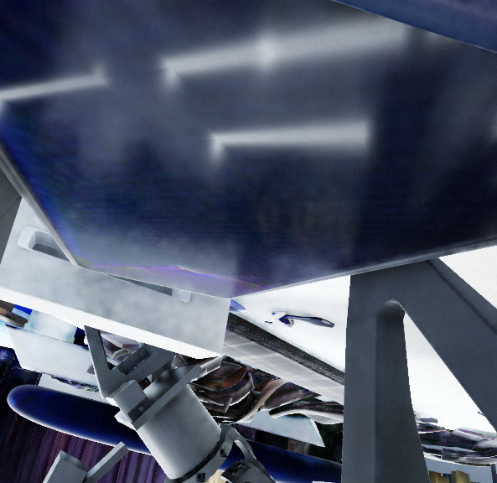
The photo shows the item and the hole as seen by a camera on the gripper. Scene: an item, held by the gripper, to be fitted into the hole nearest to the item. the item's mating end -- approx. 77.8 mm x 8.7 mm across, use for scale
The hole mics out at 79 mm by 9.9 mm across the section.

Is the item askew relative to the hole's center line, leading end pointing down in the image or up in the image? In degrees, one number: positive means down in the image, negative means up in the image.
-9
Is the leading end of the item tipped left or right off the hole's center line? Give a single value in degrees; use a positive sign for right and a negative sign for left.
+10
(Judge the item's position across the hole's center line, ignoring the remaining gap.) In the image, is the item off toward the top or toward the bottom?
Bottom
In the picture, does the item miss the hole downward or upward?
It misses downward in the picture.
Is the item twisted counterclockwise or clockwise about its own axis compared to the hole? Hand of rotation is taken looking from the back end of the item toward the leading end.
counterclockwise
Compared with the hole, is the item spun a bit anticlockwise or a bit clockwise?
anticlockwise
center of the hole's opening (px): (110, 265)
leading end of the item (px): (154, 275)
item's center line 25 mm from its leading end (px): (161, 268)
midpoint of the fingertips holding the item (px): (205, 206)
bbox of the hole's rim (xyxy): [28, 231, 183, 298]
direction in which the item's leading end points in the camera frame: [-0.16, 0.22, 0.96]
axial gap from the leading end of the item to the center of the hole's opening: 0.0104 m
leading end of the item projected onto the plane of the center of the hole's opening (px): (149, 281)
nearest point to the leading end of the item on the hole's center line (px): (114, 259)
